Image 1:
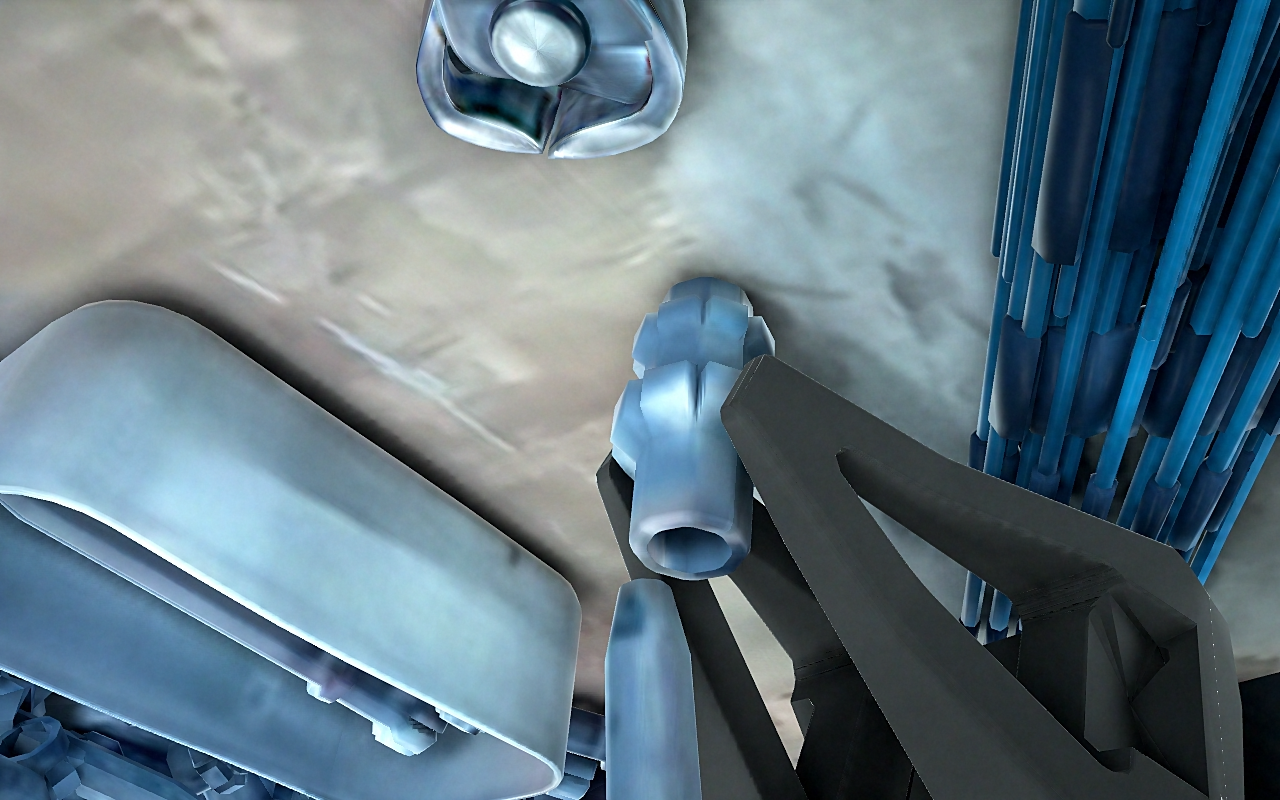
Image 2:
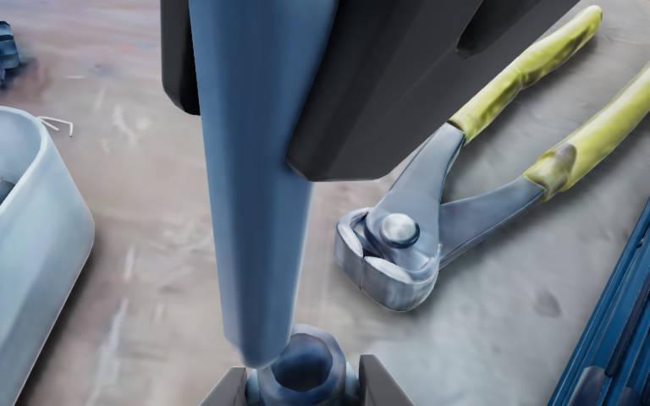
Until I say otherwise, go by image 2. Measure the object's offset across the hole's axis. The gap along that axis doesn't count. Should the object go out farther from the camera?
No
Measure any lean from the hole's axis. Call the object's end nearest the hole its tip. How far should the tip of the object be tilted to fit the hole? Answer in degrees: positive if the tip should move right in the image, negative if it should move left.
+4°
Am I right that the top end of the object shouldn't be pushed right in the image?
Yes
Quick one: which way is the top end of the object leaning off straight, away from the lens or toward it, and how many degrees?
Toward the lens, 6°
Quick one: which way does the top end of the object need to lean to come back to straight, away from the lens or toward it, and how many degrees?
Away from the lens, 6°
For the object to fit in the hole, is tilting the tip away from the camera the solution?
No
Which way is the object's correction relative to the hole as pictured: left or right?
Right
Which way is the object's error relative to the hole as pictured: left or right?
Left
